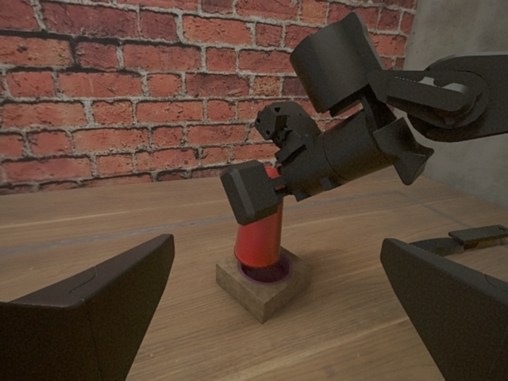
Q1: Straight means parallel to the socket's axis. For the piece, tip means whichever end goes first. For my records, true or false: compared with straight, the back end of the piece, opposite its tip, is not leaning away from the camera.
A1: True

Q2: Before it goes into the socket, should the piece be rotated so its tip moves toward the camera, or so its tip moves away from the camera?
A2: It should be rotated so its tip moves toward the camera.

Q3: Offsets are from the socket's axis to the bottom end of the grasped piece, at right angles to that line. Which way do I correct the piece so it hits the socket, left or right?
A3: right

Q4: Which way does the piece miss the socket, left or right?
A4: left

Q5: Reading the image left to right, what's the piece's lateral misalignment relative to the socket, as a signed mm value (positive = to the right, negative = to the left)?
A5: -14.8 mm
